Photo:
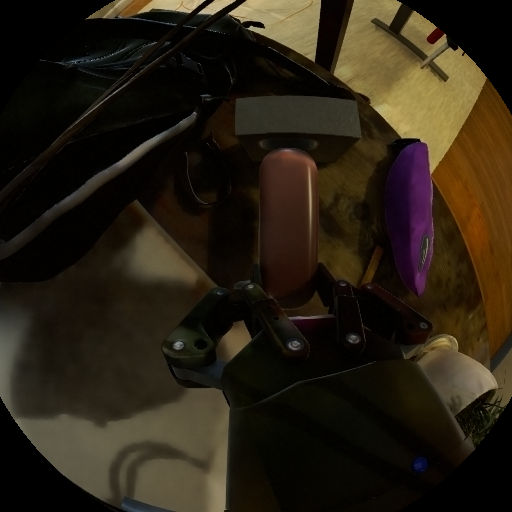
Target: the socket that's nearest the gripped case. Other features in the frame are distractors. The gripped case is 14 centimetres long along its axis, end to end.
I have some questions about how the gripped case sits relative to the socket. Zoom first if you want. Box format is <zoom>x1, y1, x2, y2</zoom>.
<zoom>180, 90, 420, 330</zoom>
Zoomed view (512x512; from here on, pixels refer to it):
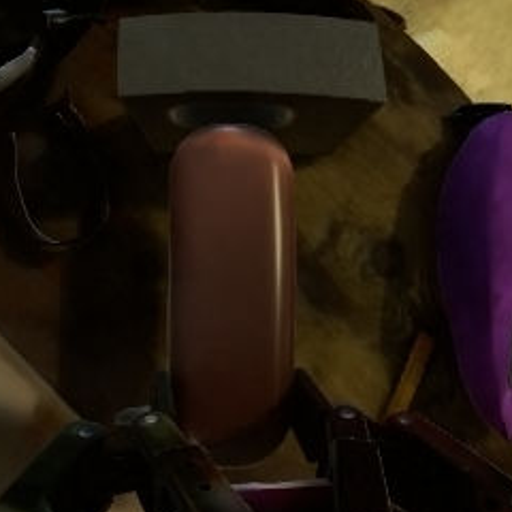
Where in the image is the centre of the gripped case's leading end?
(230, 129)
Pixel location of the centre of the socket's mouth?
(231, 116)
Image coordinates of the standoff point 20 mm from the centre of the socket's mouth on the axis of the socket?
(232, 157)
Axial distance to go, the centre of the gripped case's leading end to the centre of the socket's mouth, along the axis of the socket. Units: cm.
1.10 cm
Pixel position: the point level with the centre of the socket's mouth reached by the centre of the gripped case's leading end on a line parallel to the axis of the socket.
(229, 105)
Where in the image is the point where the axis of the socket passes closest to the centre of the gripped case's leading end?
(231, 138)
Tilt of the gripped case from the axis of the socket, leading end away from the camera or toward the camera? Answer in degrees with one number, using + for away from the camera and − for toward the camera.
7
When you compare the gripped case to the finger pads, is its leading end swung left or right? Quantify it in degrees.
Right, 1°
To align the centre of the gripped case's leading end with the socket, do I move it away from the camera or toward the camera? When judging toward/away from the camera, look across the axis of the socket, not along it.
Away
